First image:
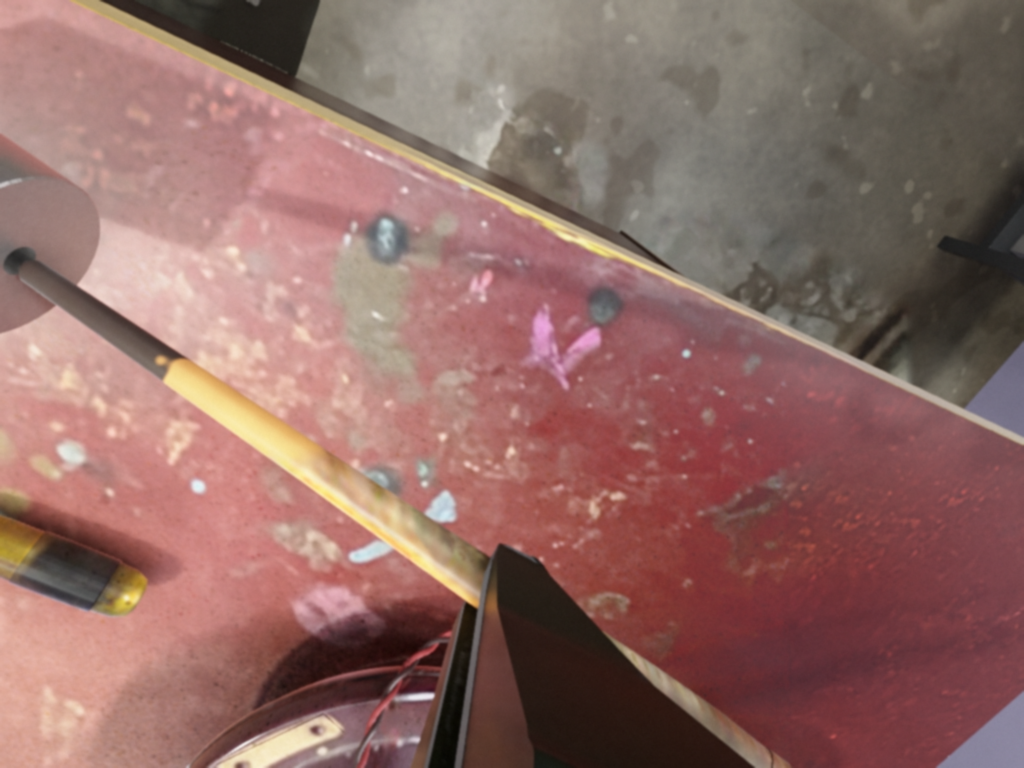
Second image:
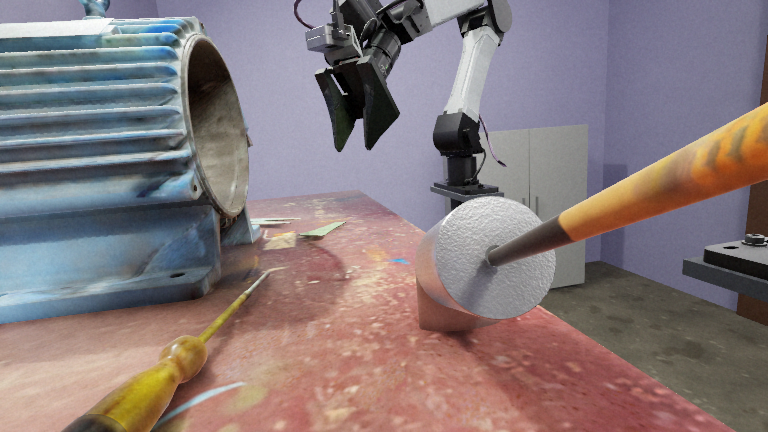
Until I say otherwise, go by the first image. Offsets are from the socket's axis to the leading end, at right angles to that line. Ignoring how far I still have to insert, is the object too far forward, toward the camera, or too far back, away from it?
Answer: It's too far back.
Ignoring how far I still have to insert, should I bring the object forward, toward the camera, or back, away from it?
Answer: I should bring it forward.
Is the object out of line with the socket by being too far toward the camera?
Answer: No
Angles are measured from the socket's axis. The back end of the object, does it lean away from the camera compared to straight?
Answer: No
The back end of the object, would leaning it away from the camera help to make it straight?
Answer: Yes
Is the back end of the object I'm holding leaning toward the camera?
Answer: Yes.
